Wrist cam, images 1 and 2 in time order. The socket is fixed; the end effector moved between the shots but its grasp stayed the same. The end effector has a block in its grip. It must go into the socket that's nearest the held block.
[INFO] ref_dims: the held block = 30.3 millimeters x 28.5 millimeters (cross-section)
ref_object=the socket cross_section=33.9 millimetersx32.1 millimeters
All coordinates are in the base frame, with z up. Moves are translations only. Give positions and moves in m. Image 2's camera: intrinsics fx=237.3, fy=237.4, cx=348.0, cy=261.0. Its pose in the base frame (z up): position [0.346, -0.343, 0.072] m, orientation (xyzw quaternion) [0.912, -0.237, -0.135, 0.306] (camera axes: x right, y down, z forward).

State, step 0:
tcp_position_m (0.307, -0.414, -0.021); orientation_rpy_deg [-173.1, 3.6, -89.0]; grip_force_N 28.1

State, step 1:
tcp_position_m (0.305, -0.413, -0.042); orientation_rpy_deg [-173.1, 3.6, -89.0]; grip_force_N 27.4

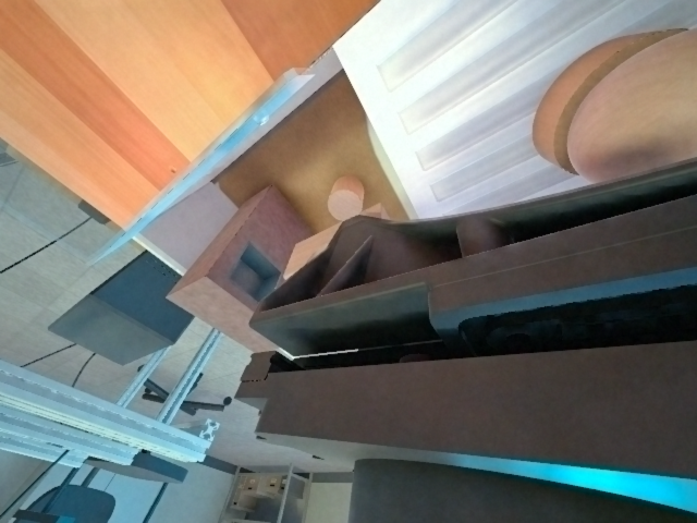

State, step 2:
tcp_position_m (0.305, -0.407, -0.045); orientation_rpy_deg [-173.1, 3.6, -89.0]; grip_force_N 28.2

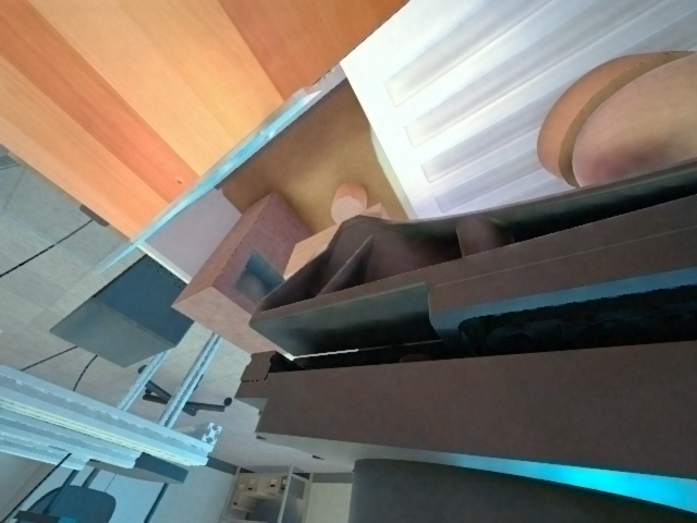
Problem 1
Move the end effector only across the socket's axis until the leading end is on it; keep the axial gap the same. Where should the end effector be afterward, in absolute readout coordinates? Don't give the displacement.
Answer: (0.305, -0.401, -0.046)

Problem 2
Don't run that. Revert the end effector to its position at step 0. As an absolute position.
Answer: (0.307, -0.414, -0.021)

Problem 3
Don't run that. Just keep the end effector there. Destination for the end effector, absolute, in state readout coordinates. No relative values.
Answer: (0.305, -0.407, -0.045)
